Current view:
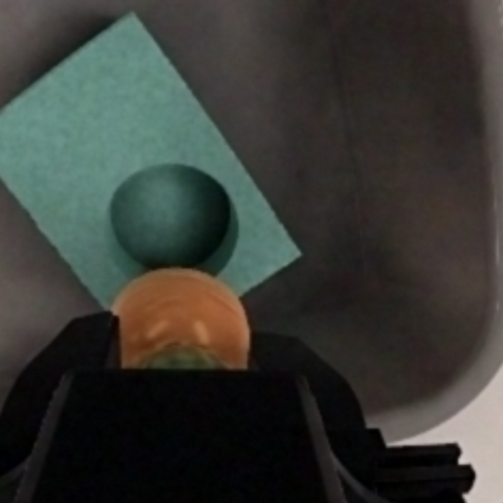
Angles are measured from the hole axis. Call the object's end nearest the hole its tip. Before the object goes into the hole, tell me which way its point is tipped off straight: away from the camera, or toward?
Toward

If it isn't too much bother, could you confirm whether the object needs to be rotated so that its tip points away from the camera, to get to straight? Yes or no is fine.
Yes

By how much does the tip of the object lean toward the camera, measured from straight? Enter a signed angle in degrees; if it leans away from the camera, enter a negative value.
8°

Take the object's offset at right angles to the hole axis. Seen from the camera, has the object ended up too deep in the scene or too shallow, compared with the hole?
Too deep

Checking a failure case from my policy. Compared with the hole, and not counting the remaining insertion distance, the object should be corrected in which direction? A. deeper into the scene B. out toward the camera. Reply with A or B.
B
